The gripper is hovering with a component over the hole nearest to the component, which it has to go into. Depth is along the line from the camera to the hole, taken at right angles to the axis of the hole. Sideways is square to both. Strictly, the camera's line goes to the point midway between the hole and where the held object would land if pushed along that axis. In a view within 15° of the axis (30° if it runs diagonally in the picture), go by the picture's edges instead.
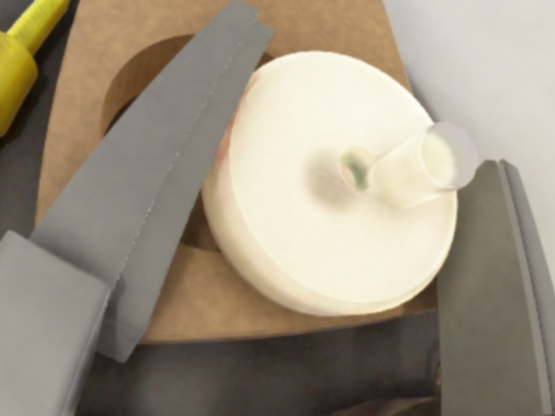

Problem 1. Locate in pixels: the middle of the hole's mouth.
[224, 130]
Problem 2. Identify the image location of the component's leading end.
[321, 191]
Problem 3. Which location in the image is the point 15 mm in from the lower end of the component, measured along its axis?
[369, 161]
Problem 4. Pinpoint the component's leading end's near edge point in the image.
[250, 288]
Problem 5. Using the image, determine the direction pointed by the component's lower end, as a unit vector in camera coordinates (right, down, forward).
[-0.49, 0.39, 0.78]
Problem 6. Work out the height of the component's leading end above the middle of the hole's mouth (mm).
3.3
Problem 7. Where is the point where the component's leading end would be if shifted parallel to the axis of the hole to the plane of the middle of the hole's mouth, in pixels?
[312, 198]
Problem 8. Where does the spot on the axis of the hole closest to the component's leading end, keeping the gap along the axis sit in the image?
[230, 120]
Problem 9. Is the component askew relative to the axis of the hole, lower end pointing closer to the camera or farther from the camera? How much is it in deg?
5 degrees farther
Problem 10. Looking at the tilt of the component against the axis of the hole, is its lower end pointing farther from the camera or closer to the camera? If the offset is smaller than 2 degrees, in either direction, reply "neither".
Farther
